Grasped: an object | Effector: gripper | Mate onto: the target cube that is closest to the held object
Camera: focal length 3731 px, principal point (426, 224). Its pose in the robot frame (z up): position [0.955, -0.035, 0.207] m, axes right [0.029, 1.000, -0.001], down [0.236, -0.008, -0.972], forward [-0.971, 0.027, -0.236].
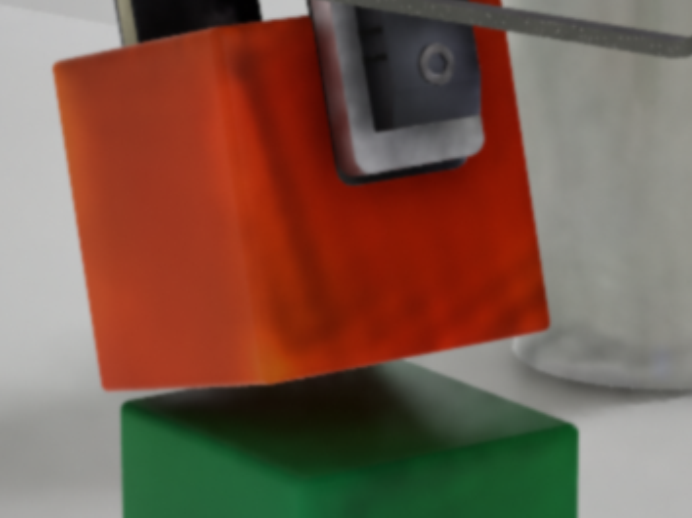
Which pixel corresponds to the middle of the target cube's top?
(347, 411)

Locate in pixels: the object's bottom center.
(324, 362)

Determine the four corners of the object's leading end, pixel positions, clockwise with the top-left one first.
(99, 393), (374, 342), (555, 330), (267, 385)

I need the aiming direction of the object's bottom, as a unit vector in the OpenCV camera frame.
[0.15, 0.99, 0.03]

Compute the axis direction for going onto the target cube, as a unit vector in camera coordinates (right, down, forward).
[0.00, 0.97, 0.24]

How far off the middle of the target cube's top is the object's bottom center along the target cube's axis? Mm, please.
7 mm

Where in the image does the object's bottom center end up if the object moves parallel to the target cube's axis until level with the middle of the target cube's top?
(324, 410)

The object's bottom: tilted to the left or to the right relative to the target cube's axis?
Right

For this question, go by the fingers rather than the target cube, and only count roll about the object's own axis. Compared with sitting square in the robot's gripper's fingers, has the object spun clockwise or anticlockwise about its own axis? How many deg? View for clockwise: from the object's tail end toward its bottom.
0 degrees

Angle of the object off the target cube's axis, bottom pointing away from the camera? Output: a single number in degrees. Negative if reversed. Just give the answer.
-12

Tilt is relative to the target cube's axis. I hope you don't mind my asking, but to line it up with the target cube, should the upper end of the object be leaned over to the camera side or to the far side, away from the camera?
Camera side

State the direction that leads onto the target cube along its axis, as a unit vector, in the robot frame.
[0.00, 0.00, -1.00]

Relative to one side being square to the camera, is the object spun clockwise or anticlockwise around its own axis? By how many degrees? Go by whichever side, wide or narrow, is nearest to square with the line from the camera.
Anticlockwise, 31 degrees

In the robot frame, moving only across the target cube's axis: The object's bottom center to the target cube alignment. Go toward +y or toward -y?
+y

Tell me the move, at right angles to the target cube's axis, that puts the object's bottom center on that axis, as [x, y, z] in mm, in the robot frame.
[0.8, 3.3, 0.0]

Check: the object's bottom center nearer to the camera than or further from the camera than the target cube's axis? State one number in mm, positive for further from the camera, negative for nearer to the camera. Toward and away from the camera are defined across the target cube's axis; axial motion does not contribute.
1

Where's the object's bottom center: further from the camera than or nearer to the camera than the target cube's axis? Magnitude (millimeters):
Further, 1 mm
